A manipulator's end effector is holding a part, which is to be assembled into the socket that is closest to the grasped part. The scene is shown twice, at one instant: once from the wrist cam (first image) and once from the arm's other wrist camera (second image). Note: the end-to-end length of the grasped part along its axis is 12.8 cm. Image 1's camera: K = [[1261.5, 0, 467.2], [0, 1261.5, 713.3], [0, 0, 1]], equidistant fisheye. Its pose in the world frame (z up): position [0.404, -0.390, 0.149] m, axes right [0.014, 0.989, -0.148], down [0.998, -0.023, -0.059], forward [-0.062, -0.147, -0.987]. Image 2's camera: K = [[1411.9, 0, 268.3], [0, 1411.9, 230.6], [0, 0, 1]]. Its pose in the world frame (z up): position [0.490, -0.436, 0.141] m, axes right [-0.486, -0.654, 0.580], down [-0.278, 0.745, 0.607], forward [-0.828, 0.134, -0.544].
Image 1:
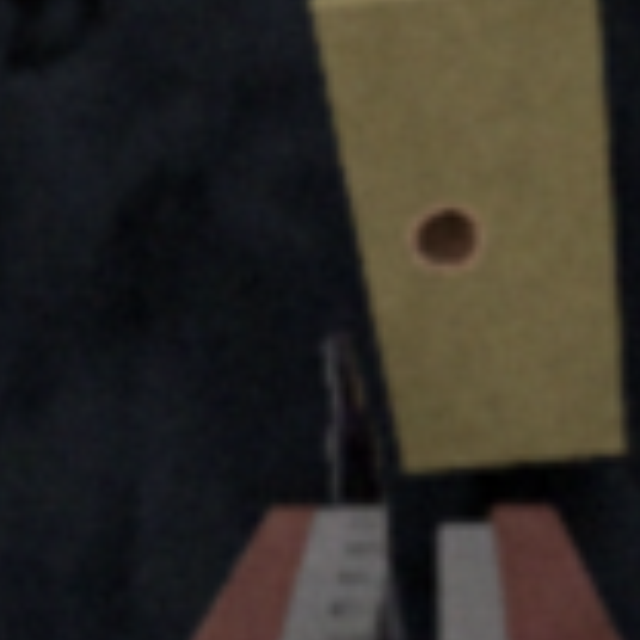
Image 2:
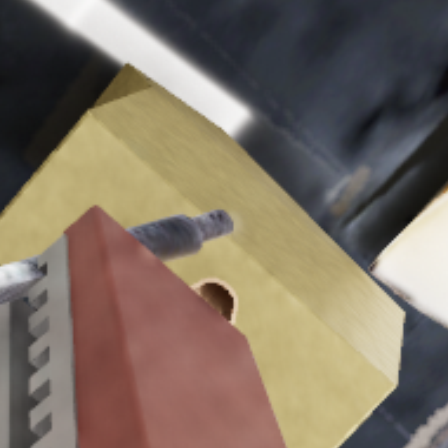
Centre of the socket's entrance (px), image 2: (211, 306)
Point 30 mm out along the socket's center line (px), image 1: (442, 481)
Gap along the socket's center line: 5.4 mm
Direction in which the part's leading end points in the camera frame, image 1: [-0.18, -0.87, 0.46]
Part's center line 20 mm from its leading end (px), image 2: (139, 250)
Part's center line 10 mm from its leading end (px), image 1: (353, 434)
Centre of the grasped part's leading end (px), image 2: (224, 221)
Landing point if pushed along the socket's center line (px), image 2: (231, 213)

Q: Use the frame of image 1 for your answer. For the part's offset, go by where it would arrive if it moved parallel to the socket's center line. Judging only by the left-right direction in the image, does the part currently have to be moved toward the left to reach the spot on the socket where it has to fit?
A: No

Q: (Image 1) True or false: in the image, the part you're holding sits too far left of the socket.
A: True

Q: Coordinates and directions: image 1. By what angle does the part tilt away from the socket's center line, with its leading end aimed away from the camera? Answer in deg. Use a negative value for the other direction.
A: -10
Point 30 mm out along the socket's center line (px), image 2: (159, 380)
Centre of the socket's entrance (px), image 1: (447, 238)

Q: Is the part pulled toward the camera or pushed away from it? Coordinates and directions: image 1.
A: pushed

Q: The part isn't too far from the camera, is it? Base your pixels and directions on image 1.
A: Yes, it is.
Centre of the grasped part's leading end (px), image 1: (337, 342)
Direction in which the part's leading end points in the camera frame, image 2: [0.37, -0.14, 0.92]

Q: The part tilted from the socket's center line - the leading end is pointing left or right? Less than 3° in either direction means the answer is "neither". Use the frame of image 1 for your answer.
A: Left
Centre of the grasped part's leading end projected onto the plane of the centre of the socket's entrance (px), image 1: (342, 305)

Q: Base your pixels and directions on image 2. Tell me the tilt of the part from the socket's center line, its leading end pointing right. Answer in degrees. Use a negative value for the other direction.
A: 15
